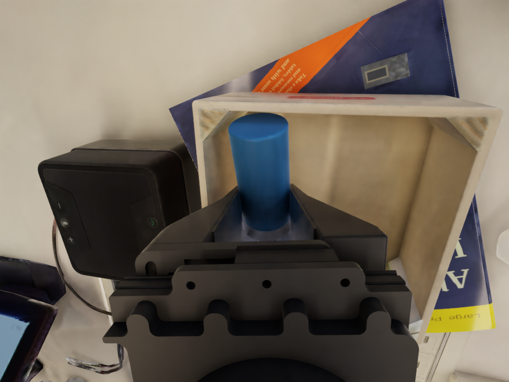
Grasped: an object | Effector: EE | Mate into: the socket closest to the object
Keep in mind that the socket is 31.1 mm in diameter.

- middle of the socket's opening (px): (267, 221)
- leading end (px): (267, 214)
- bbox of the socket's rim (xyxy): [242, 203, 292, 241]
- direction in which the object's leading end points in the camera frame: [0.10, 0.78, 0.62]
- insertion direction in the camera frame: [0.10, 0.74, 0.67]
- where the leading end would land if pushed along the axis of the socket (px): (267, 217)
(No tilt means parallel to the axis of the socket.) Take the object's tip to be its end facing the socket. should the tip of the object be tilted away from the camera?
yes
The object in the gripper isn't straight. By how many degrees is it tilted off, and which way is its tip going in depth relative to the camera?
4°, tip toward the camera
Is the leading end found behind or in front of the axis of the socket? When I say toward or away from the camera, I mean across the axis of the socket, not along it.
behind
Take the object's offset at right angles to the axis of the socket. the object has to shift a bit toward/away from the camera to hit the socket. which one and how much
toward, 3.1 mm
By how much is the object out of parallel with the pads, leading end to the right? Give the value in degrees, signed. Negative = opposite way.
2
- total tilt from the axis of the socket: 4°
